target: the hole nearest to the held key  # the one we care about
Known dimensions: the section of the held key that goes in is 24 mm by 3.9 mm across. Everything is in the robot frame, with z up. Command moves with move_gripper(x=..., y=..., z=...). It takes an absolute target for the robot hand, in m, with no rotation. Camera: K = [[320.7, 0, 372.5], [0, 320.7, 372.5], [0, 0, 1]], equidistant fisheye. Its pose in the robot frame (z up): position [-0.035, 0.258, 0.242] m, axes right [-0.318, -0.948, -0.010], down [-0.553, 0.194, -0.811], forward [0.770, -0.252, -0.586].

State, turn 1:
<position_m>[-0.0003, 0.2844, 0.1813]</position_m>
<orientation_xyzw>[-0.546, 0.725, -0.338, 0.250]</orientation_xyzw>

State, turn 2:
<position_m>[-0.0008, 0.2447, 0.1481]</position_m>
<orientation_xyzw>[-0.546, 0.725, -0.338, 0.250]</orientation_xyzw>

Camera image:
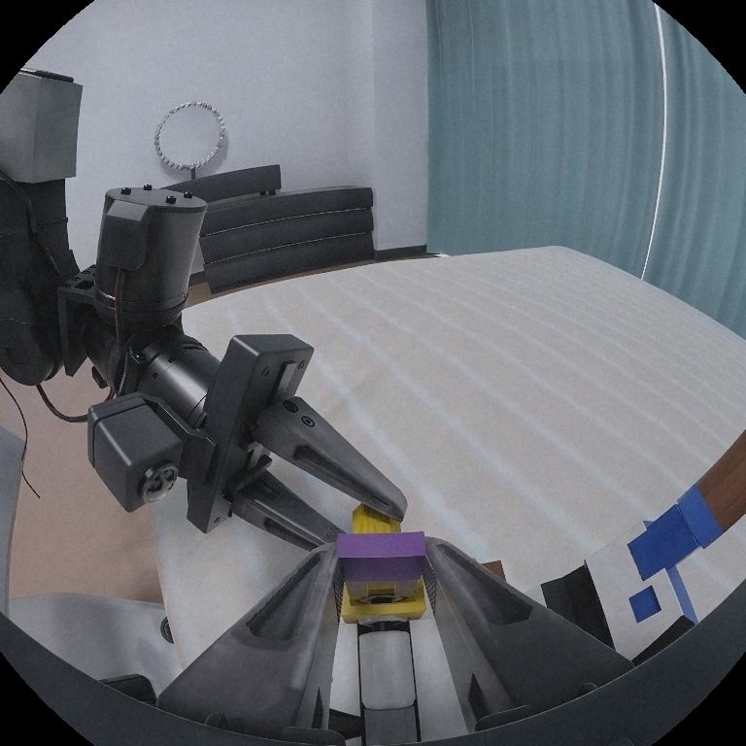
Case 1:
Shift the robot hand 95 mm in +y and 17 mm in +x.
move_gripper(x=0.0162, y=0.3397, z=0.1481)

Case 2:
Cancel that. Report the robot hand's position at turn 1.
[-0.0003, 0.2844, 0.1813]
